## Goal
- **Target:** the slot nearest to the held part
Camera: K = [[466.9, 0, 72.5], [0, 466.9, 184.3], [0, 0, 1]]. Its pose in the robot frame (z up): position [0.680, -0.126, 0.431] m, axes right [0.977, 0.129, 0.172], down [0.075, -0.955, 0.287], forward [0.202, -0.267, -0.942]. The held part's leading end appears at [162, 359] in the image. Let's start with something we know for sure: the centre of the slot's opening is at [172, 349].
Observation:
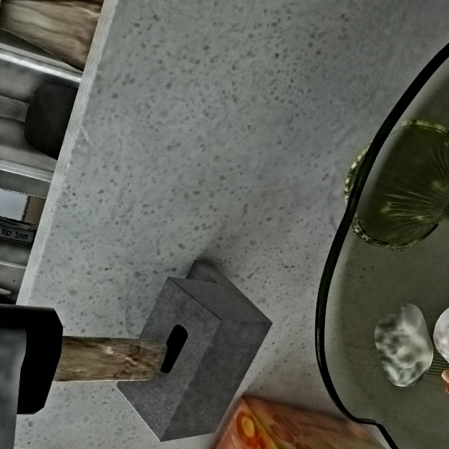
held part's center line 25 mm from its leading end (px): [132, 359]
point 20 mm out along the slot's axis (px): [149, 349]
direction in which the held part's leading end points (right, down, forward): [0.78, 0.22, 0.58]
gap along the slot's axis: 2.2 mm
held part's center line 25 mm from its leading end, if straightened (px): [132, 360]
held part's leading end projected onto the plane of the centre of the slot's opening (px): [164, 359]
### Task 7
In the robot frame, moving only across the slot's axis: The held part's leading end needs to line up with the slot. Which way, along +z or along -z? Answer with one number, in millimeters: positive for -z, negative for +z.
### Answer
-1.1
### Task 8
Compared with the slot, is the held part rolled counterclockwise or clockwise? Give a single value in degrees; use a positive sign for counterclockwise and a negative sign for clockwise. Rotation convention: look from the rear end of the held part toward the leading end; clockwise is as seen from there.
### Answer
7.1
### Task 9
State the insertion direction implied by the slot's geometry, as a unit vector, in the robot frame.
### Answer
[0.90, -0.25, -0.36]
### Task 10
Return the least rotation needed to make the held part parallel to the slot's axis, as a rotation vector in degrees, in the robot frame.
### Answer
[0, 0, 1]
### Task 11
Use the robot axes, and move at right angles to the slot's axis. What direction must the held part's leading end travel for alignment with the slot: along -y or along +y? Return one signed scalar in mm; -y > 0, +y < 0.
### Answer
-8.2
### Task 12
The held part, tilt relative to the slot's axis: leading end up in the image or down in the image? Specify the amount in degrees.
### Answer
0.8° down
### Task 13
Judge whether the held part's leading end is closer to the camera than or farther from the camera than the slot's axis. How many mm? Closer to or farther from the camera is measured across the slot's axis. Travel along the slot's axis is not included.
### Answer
6.4 mm farther
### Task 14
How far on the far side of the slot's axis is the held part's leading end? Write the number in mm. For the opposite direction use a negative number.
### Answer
6.4
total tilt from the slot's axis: 0.9°
